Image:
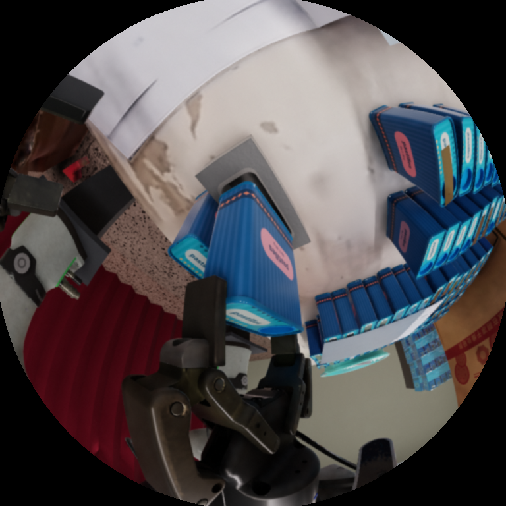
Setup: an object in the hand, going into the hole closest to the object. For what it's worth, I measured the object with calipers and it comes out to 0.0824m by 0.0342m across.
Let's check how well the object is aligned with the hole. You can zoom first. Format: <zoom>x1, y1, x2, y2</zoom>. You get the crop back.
<zoom>130, 140, 400, 410</zoom>
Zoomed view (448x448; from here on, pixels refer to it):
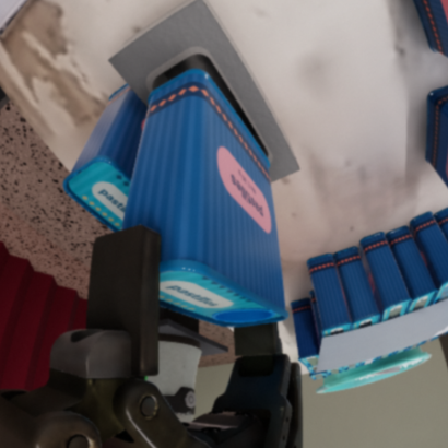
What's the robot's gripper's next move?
Swing the object's back end 10° toward the viewer, pivoting on its leading end. Move the object 1.5 mm away from the viewer. Then guide it straight in.
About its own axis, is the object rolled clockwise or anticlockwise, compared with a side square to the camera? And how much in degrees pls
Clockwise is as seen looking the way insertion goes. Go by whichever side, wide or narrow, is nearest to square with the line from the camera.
31° anticlockwise
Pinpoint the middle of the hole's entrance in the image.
[215, 123]
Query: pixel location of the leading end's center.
[215, 133]
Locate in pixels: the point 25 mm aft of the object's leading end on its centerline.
[215, 168]
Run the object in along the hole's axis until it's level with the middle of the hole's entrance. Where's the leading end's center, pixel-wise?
[214, 121]
